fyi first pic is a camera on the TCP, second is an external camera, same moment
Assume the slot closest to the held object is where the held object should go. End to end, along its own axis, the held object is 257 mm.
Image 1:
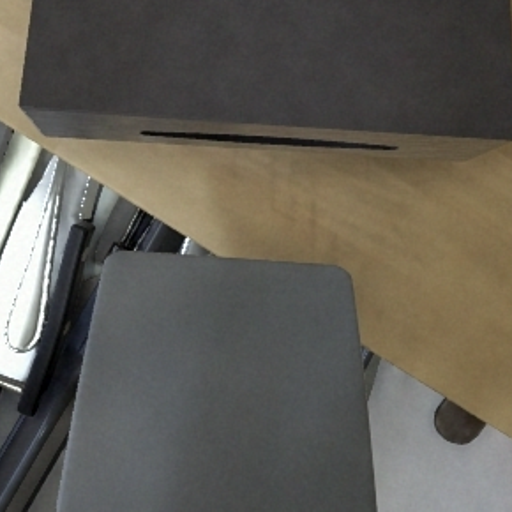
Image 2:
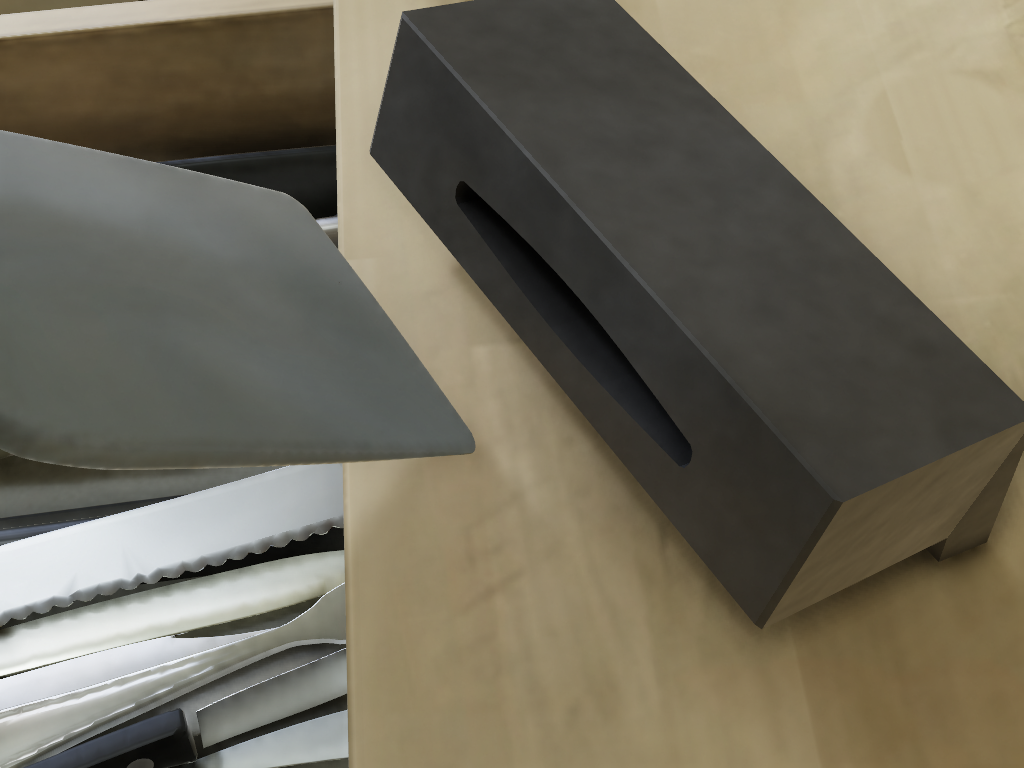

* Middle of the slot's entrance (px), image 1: [271, 140]
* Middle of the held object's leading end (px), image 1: [229, 257]
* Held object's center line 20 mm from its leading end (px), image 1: [226, 348]
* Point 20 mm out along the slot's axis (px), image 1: [268, 227]
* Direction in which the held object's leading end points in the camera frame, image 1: [0.01, -0.78, 0.62]
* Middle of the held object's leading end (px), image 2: [385, 315]
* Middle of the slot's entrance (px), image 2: [566, 315]
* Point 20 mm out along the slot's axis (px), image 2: [455, 349]
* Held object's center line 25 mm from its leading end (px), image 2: [246, 303]
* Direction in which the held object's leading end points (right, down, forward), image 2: [0.65, 0.03, 0.76]
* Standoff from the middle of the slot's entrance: 26.8 mm
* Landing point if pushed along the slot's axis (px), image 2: [535, 272]
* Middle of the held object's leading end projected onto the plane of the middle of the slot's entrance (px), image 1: [235, 137]

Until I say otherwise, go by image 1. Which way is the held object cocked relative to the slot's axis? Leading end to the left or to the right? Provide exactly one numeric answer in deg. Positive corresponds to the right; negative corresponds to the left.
-1

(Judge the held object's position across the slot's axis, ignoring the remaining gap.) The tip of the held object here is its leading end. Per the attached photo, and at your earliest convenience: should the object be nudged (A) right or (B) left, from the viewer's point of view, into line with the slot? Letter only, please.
A

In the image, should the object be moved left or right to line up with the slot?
Right

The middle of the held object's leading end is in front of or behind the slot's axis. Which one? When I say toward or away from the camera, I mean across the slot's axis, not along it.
In front

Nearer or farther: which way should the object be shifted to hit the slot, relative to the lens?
Farther

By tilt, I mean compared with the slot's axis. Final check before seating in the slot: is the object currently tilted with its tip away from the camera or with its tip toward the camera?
It is tilted with its tip 23° away from the camera.

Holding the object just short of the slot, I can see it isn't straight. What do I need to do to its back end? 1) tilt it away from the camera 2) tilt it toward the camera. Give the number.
1
